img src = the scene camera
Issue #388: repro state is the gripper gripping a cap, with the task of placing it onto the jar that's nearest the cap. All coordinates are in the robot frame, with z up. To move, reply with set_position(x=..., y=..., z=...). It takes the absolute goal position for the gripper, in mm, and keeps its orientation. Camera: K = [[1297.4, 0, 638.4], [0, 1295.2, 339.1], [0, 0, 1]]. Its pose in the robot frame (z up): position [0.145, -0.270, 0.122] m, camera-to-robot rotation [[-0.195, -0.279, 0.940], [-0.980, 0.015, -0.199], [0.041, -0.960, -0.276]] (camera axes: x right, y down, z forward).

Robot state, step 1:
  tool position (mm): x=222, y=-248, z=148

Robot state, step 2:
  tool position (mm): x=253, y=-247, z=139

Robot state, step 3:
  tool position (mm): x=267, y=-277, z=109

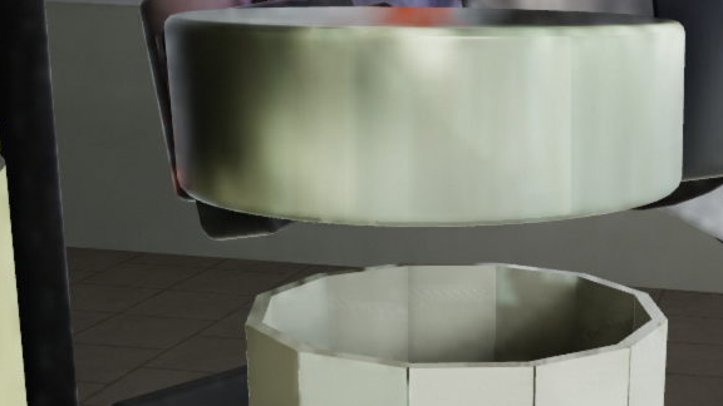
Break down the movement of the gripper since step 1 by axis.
x=45, y=-29, z=-39
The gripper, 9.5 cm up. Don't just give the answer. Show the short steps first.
Now at x=267, y=-277, z=109
Move by x=0, y=0, z=95
x: 267 + 0 = 267
y: -277 + 0 = -277
z: 109 + 95 = 204
Answer: set_position(x=267, y=-277, z=204)
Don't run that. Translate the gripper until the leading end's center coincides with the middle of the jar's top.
set_position(x=268, y=-279, z=97)
